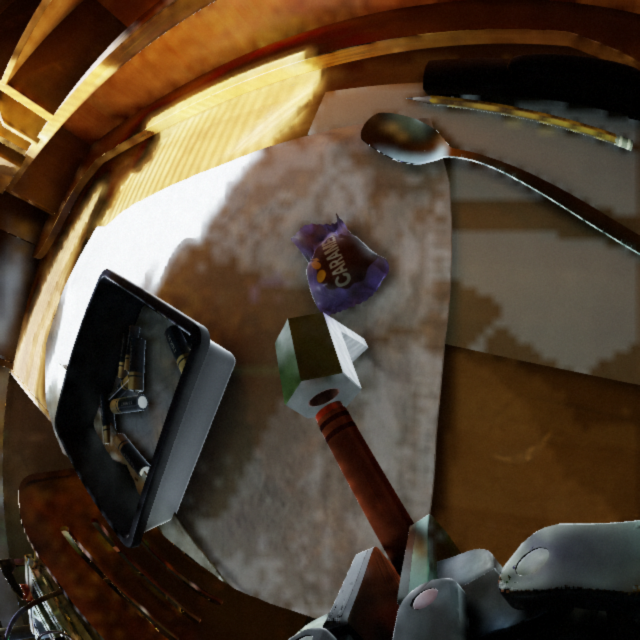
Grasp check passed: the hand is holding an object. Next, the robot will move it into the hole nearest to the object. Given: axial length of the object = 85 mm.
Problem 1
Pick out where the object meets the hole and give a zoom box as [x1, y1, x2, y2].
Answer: [210, 340, 420, 550]
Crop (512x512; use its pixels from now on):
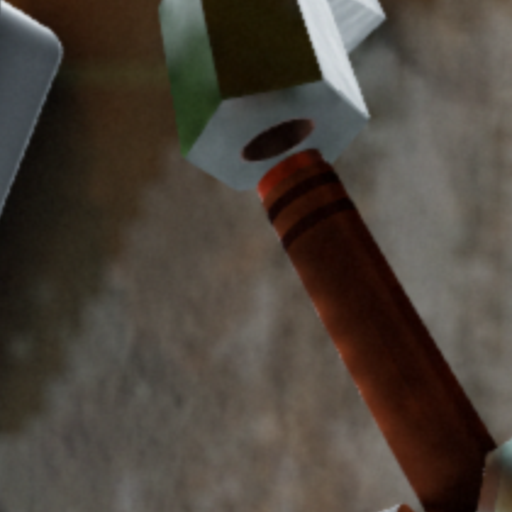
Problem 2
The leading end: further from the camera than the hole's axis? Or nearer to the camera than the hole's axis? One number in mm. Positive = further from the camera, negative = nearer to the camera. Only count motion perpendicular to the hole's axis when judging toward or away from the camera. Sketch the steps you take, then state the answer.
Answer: Leading end at [287, 168], hole at [277, 140]
Gap along the axis ≈ 6.6 mm
Pushed straight in, it lands at [277, 134]
Its miss has a component of 6.1 px nearer to the camera
Scale that way ≈ 3.57 px/mm
Offset = 6.1 / 3.57 = 1.7 mm
Answer: -1.7
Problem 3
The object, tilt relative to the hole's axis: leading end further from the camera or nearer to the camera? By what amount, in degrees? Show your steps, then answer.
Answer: If it were straight, the object would be seen about 58° from end-on
It's seen about 62° from end-on
Its back end leans 62 - 58 = 4° further from the camera, so its leading end points nearer to the camera
Answer: nearer, 4°
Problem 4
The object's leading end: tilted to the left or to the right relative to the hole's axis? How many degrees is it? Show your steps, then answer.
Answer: Leading end at [287, 168]
50 mm back along its center line: [451, 463]
If it were straight, that would be at [375, 491]
The difference has a component of 81.3 px to the right
At about 8.14 px/mm, that's 81.3 / 8.14 = 10.0 mm
Its back end leans asin(10.0 / 50) = 12° that way, so its leading end points to the left
Answer: left, 12°
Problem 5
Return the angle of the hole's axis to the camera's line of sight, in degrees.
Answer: 56°
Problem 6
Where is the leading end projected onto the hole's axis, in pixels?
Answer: [286, 174]
